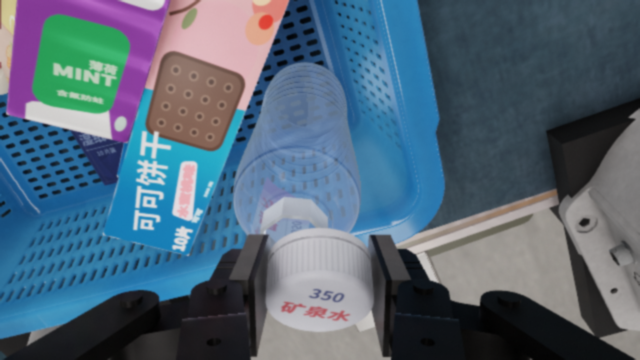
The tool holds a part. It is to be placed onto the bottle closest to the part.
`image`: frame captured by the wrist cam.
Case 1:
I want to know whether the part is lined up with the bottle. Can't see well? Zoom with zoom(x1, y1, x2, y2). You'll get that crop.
zoom(230, 70, 500, 340)
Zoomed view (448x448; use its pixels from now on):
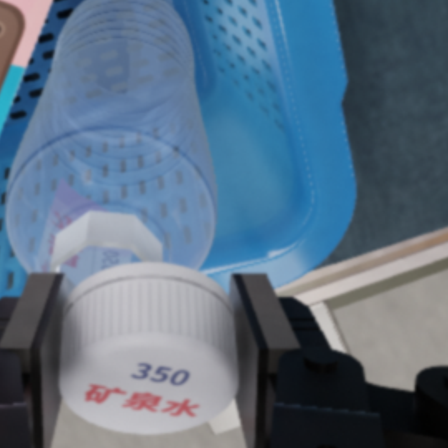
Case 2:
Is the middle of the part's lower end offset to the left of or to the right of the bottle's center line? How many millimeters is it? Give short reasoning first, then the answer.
Leading end at (148, 315), bottle at (105, 289)
Gap along the axis ≈ 24.2 mm
Pushed straight on, it lands at (148, 248)
Its miss has a component of 41.0 px right
Scale that way ≈ 4.43 px/mm
Offset = 41.0 / 4.43 = 9.3 mm
So: 9.3 mm right
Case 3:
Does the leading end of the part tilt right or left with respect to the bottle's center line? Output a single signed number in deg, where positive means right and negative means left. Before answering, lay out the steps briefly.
Leading end at (148, 315)
10 mm back along its center line: (148, 359)
If it were straight, that would be at (148, 349)
The difference has a component of 1.1 px right
At about 5.42 px/mm, that's 1.1 / 5.42 = 0.2 mm
Its rear end leans asin(0.2 / 10) = 1° that way, so its leading end points left
So: -1
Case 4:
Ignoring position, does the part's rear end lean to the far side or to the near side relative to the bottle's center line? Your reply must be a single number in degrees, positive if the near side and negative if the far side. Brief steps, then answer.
If it were straight, the part would be seen about 37° from end-on
It's seen about 54° from end-on
Its rear end leans 54 - 37 = 17° to the far side, so its leading end points to the near side
So: -17
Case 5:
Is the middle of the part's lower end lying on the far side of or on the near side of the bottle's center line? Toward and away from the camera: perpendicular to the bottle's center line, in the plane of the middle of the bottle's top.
Near side
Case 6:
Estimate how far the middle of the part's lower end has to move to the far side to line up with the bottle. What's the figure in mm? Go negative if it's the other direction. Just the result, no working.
11.4
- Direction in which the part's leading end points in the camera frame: [-0.01, -0.70, 0.72]
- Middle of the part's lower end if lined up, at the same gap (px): (99, 359)
